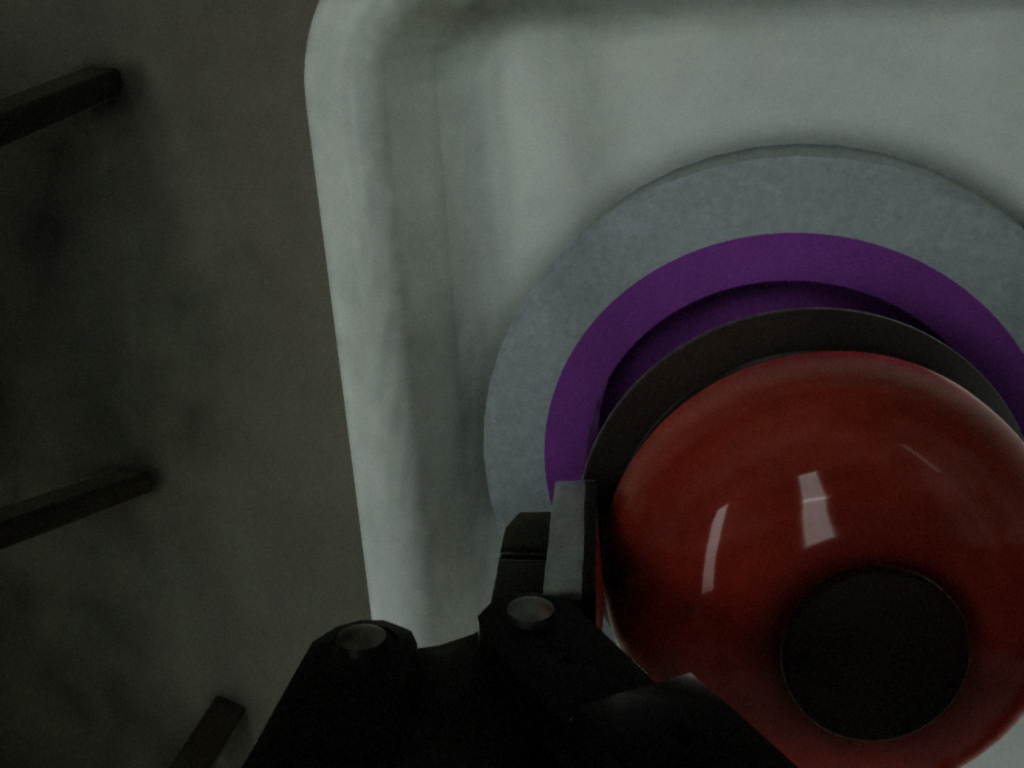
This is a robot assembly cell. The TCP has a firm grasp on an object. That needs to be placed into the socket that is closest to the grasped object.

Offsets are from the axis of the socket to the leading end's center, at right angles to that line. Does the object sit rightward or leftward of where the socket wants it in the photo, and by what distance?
Rightward, 2.5 mm
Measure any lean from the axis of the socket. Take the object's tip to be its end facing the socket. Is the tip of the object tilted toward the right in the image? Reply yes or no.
no
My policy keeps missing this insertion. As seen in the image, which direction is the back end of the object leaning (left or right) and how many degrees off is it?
Right, 11 degrees
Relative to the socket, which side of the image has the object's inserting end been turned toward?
Left
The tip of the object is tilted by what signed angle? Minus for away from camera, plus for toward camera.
-3°
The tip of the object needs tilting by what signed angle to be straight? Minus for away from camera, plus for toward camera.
+3°
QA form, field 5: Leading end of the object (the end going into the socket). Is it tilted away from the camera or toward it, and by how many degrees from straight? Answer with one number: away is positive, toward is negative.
3°
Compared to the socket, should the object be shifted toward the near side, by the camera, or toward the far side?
Toward the far side, 2.3 mm.
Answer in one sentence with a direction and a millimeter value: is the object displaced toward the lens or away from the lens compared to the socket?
It is displaced 2.3 mm toward the lens.
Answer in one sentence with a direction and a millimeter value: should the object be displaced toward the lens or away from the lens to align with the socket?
It should be displaced 2.3 mm away from the lens.
